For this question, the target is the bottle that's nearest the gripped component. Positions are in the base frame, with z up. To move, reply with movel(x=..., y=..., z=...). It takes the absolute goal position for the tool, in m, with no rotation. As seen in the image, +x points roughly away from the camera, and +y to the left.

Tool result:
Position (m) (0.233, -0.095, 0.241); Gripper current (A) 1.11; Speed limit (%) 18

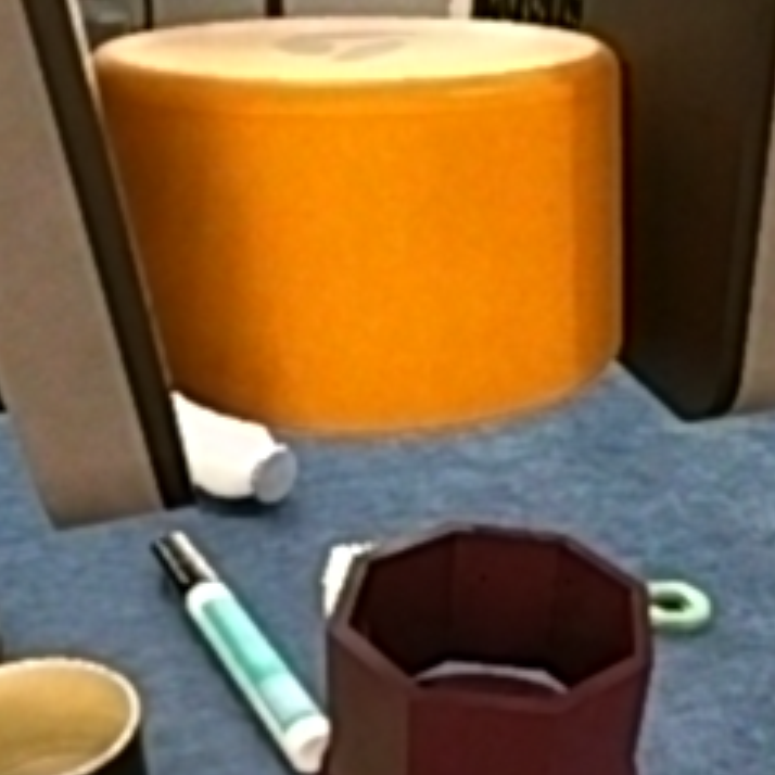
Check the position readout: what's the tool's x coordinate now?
0.233
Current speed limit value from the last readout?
18%
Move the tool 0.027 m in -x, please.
movel(x=0.206, y=-0.095, z=0.241)
